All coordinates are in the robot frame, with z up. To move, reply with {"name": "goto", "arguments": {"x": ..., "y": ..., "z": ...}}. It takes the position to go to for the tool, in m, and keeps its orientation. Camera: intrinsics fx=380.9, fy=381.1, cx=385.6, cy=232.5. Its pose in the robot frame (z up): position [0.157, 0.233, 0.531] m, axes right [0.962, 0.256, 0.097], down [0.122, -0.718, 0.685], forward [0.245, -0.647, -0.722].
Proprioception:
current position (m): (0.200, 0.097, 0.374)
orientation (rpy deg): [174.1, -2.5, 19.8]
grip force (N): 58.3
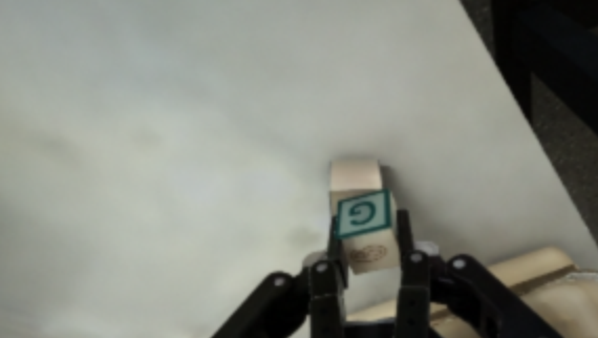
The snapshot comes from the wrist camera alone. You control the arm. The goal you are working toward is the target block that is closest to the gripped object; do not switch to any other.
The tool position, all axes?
(0.200, 0.097, 0.374)
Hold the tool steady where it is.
{"name": "goto", "arguments": {"x": 0.200, "y": 0.097, "z": 0.374}}
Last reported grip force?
58.3 N
